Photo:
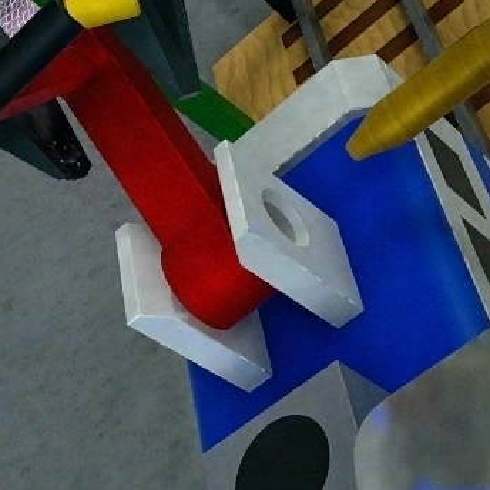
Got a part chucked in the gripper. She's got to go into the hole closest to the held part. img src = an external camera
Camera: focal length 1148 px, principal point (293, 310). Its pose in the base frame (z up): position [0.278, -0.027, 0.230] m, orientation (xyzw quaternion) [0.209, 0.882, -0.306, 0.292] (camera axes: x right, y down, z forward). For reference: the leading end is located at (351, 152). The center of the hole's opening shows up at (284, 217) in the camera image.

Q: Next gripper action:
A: Shift the part 1.9 mm down in the image and 4.3 mm closer to the camera. Then slide it straight in.

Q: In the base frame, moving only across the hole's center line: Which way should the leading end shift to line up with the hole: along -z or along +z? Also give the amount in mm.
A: 1.3 mm +z

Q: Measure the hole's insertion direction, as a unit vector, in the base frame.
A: [1.00, 0.00, 0.02]

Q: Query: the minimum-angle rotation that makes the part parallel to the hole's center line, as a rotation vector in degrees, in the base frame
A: [0, 0, 0]

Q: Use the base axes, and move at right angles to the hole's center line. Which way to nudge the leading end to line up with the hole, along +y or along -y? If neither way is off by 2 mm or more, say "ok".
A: +y

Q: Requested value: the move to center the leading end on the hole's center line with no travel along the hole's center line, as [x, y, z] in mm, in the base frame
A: [0.0, 4.5, 1.3]
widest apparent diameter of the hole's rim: 62 px
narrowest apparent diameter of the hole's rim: 20 px
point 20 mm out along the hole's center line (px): (380, 145)
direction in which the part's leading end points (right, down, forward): [-0.76, 0.53, 0.37]

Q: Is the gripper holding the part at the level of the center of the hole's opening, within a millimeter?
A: no
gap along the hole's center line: 14.4 mm
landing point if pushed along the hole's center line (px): (284, 203)
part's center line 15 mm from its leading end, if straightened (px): (425, 96)
